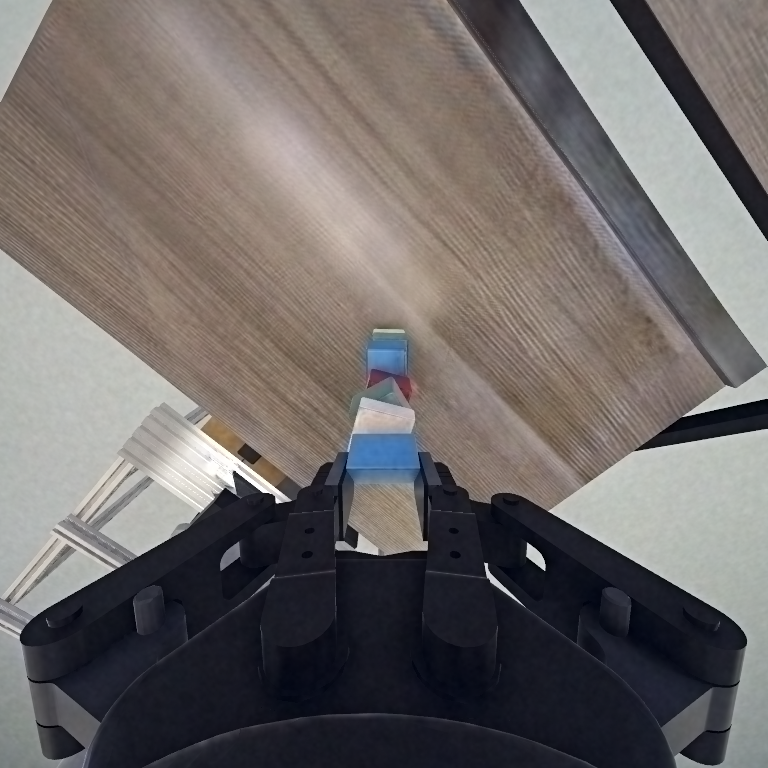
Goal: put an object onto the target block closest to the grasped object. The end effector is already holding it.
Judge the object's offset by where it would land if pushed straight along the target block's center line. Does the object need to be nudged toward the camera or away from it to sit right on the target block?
Toward it
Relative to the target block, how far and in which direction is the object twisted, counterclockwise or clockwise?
It's twisted 16° counterclockwise.
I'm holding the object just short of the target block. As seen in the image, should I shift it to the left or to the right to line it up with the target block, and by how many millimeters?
To the left, 2 mm
